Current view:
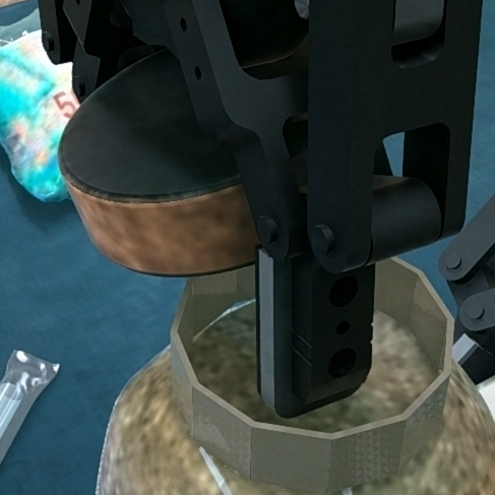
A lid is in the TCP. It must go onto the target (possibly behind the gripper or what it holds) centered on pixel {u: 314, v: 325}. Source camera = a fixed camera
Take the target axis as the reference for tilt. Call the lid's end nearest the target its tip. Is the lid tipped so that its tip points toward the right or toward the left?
Its tip points toward the right.

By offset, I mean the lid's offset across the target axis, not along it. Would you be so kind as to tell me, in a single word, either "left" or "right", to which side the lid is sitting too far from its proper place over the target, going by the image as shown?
left

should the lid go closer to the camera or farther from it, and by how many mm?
closer to the camera, 28.8 mm

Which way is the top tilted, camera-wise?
Away from the camera.

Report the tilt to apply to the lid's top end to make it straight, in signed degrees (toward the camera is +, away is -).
+5°
